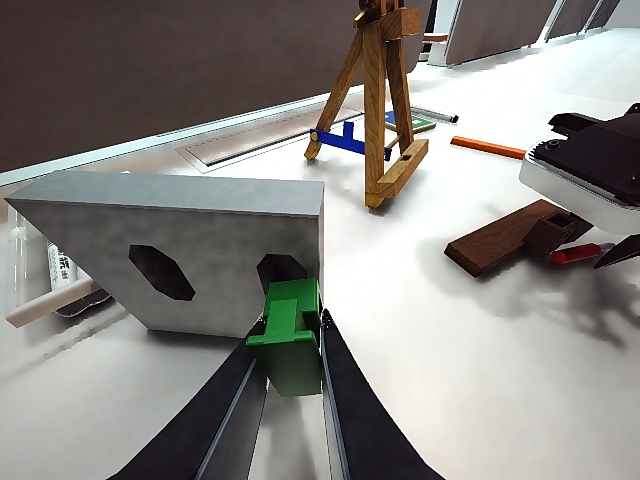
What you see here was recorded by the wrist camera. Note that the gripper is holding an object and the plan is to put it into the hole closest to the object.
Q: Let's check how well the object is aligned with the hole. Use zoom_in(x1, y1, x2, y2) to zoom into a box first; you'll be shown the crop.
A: zoom_in(210, 250, 390, 430)
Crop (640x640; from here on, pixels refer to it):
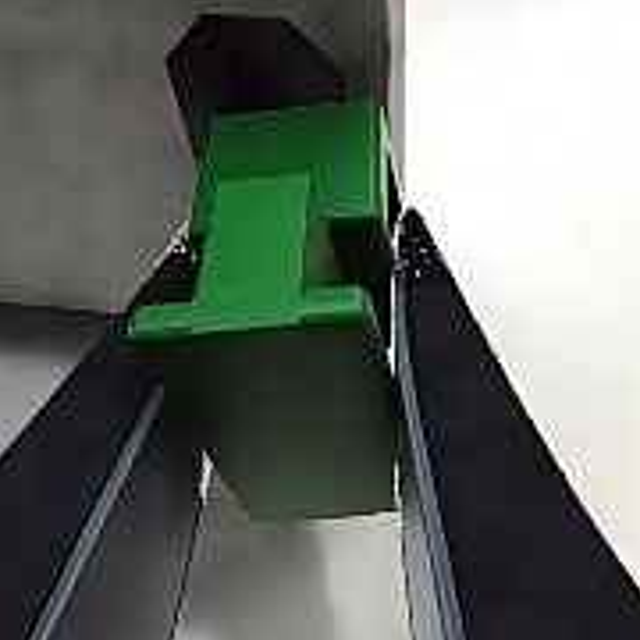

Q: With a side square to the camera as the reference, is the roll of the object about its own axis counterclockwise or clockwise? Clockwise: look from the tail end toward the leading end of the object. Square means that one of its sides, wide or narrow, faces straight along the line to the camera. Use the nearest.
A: Counterclockwise

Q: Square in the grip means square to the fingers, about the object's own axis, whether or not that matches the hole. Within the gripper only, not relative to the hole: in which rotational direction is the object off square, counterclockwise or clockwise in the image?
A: Counterclockwise

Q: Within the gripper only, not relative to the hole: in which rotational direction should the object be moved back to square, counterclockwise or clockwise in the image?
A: Clockwise

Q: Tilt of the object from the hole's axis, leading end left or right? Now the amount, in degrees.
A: Left, 5°

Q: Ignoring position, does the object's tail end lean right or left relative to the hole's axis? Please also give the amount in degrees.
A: Right, 5°

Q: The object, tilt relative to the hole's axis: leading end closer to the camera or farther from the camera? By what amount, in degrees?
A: Farther, 7°

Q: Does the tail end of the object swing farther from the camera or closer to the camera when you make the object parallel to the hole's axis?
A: Farther
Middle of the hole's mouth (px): [265, 126]
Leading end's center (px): [315, 171]
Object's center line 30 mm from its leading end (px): [299, 399]
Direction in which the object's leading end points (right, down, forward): [-0.02, -0.62, 0.79]
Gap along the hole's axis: 6 mm
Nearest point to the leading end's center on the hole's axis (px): [255, 165]
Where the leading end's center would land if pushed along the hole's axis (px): [322, 132]
